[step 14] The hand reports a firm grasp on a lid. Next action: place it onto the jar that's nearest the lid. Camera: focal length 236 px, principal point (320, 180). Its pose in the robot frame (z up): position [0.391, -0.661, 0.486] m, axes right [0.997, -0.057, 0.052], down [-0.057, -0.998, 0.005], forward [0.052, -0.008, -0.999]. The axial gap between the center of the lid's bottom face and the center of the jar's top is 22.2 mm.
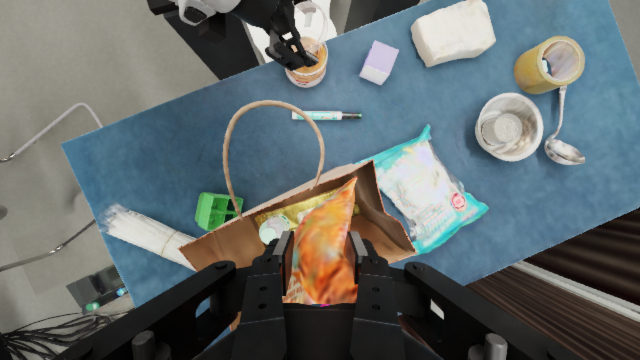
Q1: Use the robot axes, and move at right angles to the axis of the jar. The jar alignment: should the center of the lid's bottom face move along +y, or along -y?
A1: -y
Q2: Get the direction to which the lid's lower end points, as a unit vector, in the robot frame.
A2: [0.46, -0.01, -0.89]
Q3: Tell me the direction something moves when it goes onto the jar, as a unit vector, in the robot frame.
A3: [0.00, 0.00, -1.00]
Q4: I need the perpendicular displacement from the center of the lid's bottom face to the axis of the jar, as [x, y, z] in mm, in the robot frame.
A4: [-1.5, -20.5, 0.0]
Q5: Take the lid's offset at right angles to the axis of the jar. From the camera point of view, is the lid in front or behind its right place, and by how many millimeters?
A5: Behind, 20.6 mm
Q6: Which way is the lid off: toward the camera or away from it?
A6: Away from the camera, 20.6 mm.
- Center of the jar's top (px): (305, 51)
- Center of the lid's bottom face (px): (305, 32)
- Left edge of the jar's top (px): (282, 51)
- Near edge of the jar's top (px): (305, 74)
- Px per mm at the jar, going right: 0.6
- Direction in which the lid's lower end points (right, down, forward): [0.41, -0.02, 0.91]
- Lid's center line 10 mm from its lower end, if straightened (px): (305, 28)
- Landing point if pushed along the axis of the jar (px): (305, 40)
